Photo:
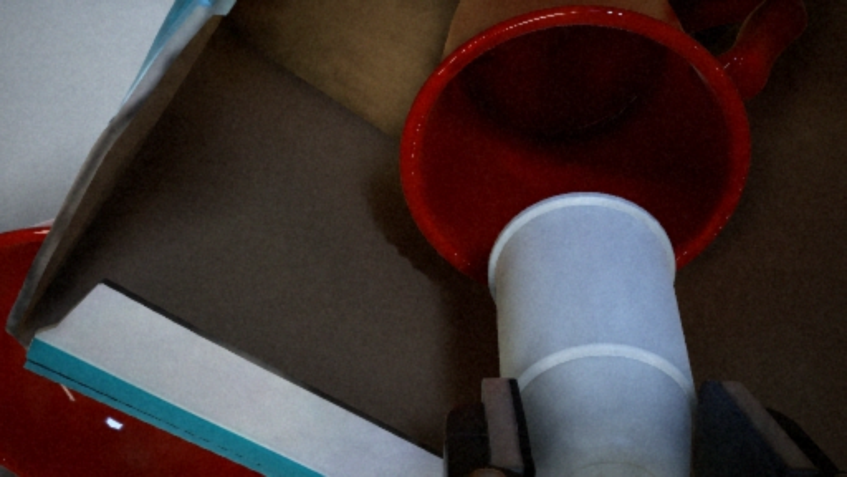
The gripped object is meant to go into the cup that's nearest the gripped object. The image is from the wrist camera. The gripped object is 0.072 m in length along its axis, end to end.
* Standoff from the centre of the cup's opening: 23 mm
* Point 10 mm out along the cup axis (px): (572,195)
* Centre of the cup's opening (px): (570,174)
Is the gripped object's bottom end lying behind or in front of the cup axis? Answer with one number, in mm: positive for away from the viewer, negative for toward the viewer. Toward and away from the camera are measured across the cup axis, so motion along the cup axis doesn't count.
13
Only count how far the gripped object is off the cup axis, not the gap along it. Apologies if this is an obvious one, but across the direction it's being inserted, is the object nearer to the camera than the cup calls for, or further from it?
further
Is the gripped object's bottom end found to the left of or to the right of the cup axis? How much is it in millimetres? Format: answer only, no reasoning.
0 mm
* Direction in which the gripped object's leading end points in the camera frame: [0.08, -0.55, 0.83]
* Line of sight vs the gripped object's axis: 35°
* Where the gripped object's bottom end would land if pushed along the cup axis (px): (575,215)
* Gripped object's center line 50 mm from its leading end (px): (597,411)
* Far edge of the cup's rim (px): (581,294)
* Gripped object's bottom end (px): (579,268)
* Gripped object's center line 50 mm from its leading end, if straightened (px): (593,422)
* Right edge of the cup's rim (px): (735,158)
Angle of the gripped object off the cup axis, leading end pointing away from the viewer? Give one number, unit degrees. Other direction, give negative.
3
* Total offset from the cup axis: 13 mm
